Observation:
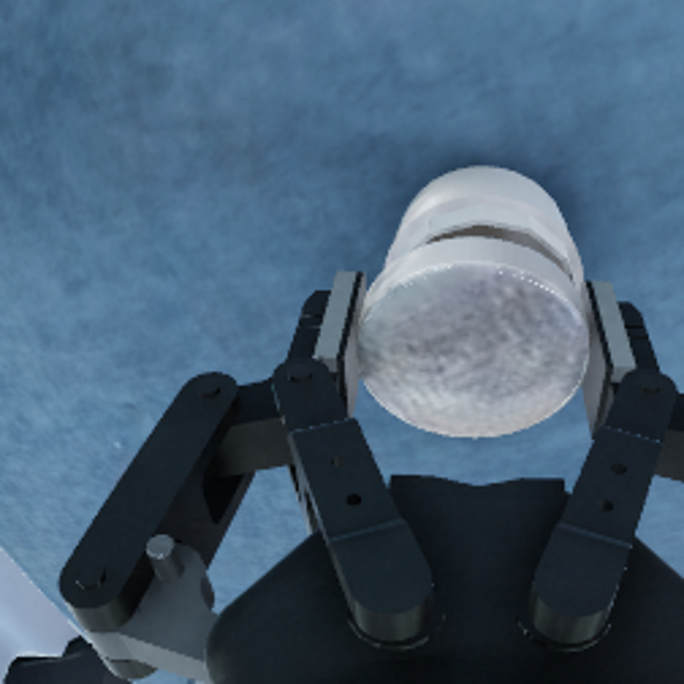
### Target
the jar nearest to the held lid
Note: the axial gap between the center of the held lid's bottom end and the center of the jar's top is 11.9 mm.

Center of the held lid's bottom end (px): (472, 329)
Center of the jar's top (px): (483, 303)
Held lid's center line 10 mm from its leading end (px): (473, 357)
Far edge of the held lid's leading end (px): (474, 407)
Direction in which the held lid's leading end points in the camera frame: [-0.02, -0.62, 0.78]
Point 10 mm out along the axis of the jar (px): (483, 326)
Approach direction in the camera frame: [-0.02, -0.56, 0.83]
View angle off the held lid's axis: 40.7°
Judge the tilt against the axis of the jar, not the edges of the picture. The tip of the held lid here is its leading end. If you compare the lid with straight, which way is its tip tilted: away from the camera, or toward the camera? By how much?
Toward the camera, 4.1 degrees
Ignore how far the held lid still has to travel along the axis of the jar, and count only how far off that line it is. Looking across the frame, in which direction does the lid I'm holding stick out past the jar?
To the left.
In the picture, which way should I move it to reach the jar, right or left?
right
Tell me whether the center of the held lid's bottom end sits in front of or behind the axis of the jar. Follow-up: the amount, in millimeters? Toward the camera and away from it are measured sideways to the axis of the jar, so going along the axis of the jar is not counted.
In front, 0.4 mm
